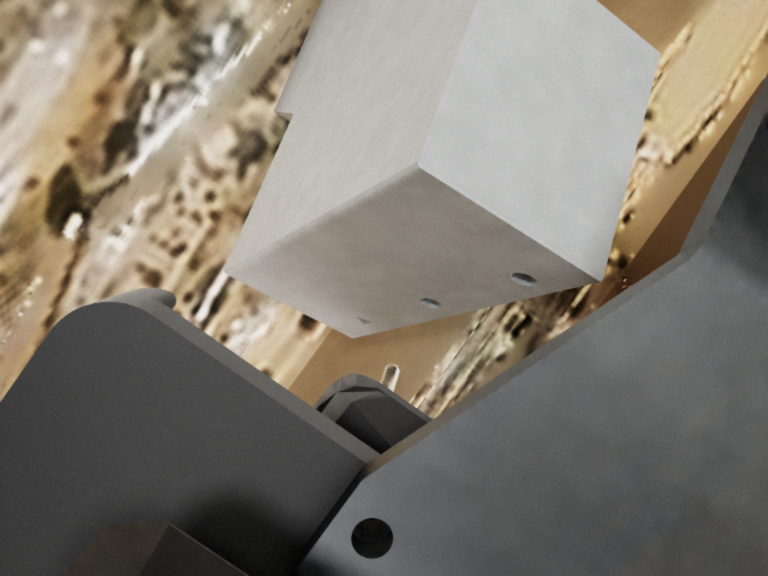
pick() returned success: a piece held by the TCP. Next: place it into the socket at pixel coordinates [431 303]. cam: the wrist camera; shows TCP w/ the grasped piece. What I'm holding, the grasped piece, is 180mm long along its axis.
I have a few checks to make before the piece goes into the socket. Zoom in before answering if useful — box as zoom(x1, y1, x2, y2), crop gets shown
zoom(360, 260, 470, 370)
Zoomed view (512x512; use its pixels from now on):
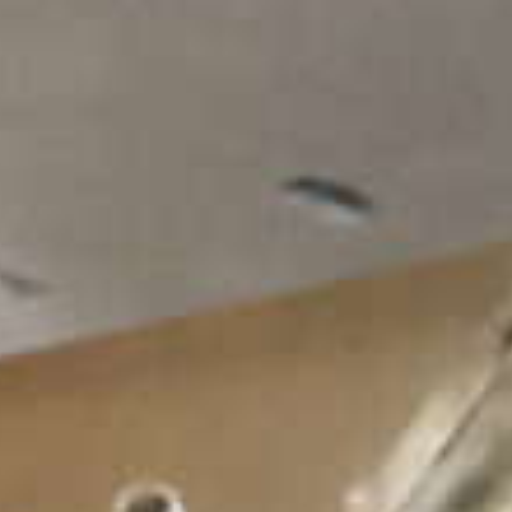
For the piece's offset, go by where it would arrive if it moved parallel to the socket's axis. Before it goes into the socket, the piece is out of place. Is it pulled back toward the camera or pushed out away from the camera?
Pushed out
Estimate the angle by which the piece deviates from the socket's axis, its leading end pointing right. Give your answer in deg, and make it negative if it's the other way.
-1
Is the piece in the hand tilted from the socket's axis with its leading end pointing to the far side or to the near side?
Far side
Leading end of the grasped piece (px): (157, 490)
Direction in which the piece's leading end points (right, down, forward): [0.29, -0.85, 0.44]
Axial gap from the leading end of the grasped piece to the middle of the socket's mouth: 11.5 mm
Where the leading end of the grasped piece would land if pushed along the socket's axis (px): (227, 287)
